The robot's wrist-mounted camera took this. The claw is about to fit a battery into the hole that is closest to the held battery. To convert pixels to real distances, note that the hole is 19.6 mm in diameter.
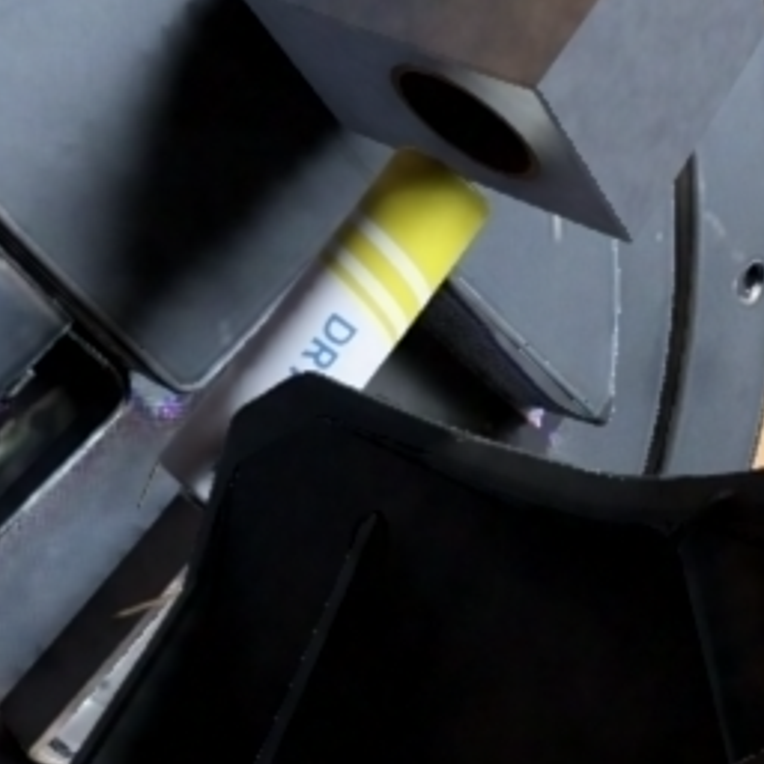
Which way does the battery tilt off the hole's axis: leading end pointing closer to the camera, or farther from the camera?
Closer

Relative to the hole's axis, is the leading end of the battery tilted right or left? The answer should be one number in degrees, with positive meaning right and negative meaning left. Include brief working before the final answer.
Leading end at (447, 176)
50 mm back along its center line: (198, 500)
If it were straight, that would be at (193, 498)
The difference has a component of 5.1 px right
At about 8.67 px/mm, that's 5.1 / 8.67 = 0.6 mm
Its back end leans asin(0.6 / 50) = 1° that way, so its leading end points left
Final answer: -1

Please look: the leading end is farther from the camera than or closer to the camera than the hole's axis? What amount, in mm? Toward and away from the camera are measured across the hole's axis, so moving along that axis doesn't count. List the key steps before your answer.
Leading end at (447, 176), hole at (464, 123)
Gap along the axis ≈ 5.8 mm
Pushed straight in, it lands at (474, 140)
Its miss has a component of 7.3 px farther from the camera
Scale that way ≈ 2.47 px/mm
Offset = 7.3 / 2.47 = 3.0 mm
Final answer: Farther, 3.0 mm

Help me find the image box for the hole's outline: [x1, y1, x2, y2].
[399, 71, 530, 173]

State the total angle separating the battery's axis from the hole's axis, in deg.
3°
